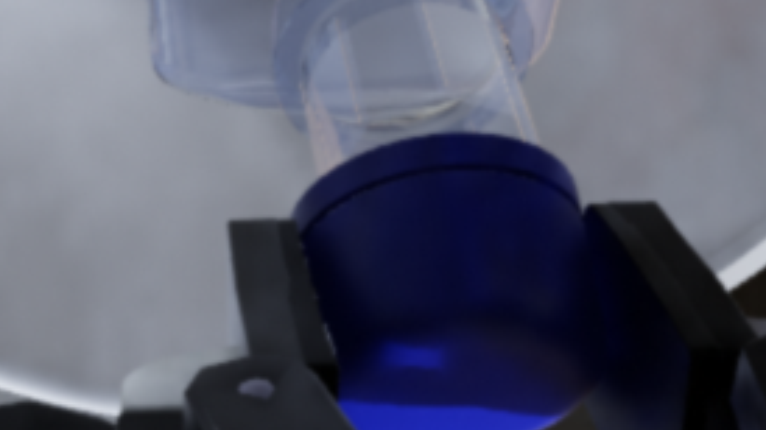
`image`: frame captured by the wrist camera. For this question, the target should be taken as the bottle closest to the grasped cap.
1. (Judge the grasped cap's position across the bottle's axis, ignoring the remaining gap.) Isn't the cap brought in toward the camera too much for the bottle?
Yes
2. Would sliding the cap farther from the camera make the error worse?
No
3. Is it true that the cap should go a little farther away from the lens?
Yes
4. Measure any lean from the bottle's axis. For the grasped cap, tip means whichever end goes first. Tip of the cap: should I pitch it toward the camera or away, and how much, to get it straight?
Away, 9.3°
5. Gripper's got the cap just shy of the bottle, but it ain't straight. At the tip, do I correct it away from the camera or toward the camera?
Away
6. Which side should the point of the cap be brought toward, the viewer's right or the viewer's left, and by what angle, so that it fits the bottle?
The viewer's left, 4.3°
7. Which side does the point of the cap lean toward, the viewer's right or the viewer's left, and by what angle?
The viewer's right, 4.3°
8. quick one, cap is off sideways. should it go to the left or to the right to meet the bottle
to the right
